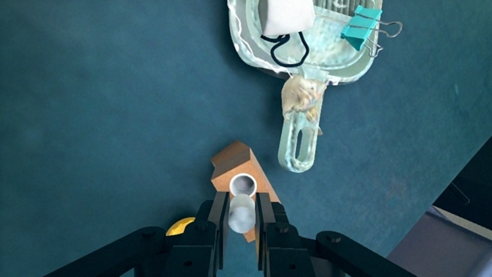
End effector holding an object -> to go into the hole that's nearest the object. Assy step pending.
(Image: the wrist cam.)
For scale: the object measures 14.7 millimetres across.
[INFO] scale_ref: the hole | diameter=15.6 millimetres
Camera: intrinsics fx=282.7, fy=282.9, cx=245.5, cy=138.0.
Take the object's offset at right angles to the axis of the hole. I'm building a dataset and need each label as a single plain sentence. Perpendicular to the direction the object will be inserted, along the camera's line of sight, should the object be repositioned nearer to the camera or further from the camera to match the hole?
It should be repositioned nearer to the camera.
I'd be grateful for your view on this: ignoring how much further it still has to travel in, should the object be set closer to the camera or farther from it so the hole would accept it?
closer
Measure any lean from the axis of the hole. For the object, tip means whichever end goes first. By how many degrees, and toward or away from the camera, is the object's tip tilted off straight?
3.1 degrees, away from the camera.
